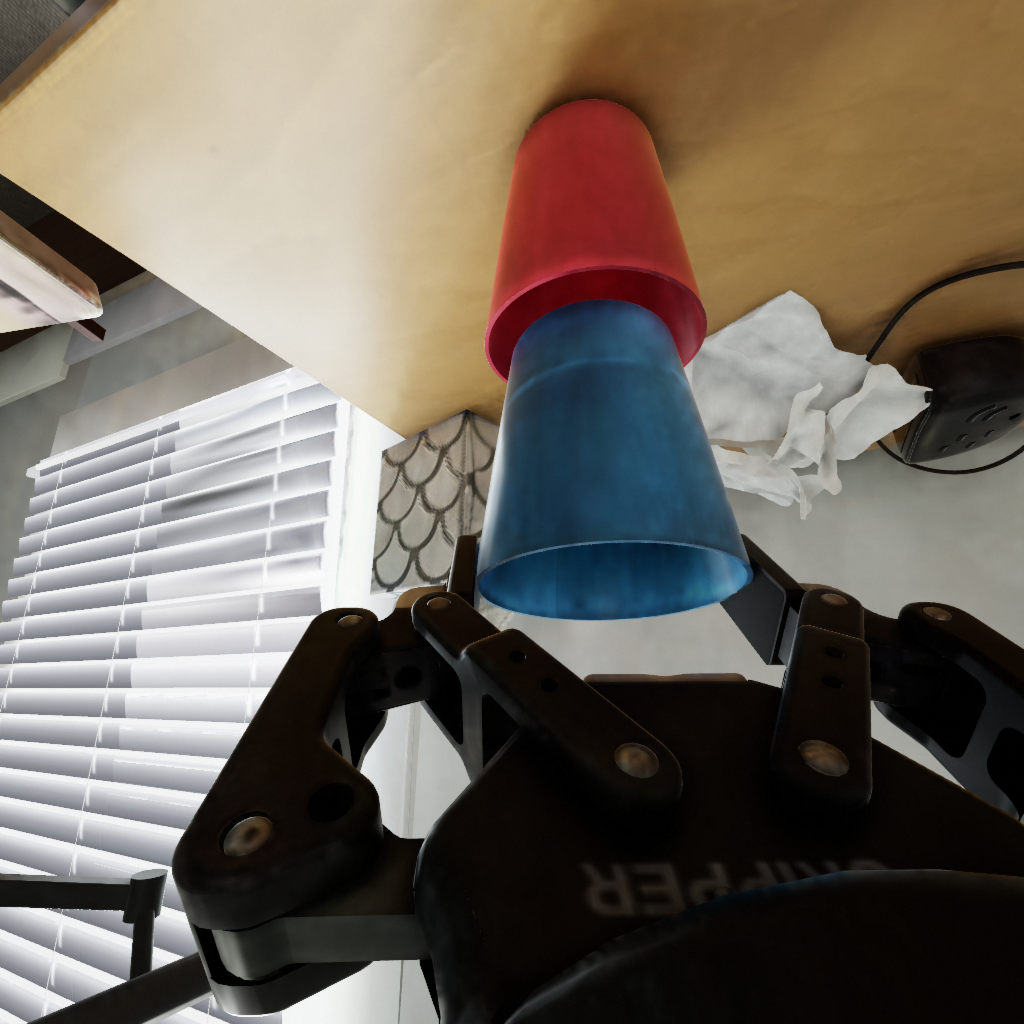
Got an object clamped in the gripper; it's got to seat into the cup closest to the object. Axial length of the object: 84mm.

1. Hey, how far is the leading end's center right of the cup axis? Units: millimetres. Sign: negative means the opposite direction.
-0.7

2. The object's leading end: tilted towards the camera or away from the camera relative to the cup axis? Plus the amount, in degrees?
away, 6.8 degrees

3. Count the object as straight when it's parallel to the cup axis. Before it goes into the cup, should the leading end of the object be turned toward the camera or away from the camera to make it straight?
toward

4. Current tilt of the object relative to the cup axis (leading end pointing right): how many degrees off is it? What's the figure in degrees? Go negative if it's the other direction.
-0.7

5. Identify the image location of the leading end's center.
(591, 361)

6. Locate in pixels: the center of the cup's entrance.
(592, 347)

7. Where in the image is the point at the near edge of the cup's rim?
(588, 270)

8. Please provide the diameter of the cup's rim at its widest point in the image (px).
214 px

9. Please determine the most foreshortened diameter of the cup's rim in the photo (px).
129 px

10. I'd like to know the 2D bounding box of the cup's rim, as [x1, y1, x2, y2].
[489, 269, 702, 401]

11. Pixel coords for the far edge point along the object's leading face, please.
(594, 408)

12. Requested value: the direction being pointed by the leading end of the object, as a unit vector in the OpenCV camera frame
[0.01, -0.91, 0.42]

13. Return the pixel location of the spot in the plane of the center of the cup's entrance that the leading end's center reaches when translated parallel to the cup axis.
(590, 349)
